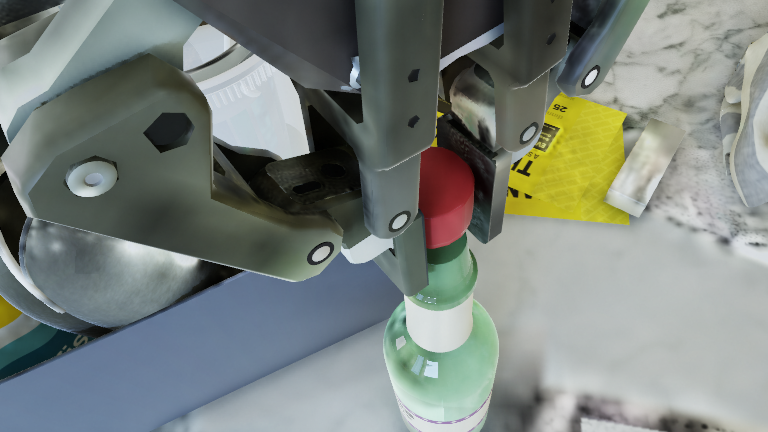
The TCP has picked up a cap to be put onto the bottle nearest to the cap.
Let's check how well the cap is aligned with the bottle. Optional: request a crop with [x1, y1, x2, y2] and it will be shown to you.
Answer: [360, 160, 490, 290]
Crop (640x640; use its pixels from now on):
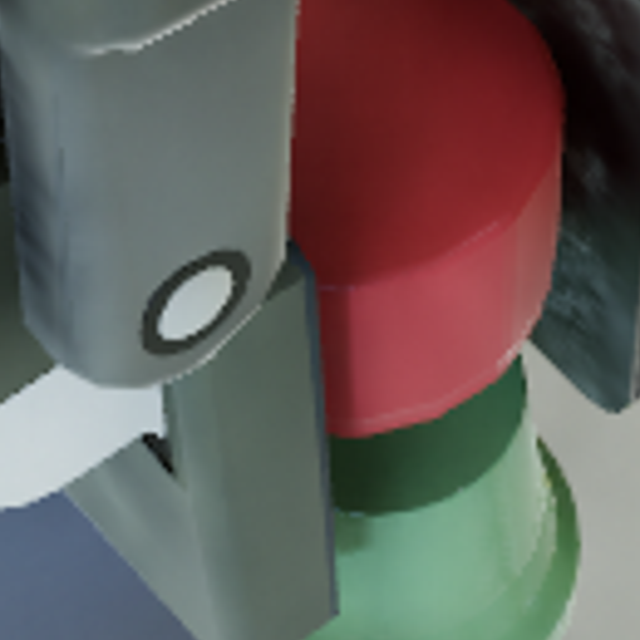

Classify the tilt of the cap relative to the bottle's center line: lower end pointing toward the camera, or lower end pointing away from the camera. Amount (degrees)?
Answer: 0°

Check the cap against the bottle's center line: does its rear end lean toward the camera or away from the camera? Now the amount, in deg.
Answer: 0°

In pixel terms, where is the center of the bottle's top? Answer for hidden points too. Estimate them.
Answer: (376, 385)

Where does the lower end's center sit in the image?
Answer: (345, 260)

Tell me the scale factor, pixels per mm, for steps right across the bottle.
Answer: 16.9

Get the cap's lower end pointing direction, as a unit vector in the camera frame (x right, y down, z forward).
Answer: [0.12, 0.57, 0.82]

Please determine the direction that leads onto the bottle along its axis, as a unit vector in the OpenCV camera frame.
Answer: [0.11, 0.56, 0.82]

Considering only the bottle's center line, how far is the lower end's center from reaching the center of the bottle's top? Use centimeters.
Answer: 1.15 cm

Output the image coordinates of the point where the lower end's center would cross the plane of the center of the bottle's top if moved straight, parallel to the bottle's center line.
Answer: (352, 369)

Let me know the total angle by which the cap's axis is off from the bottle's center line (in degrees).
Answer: 1°
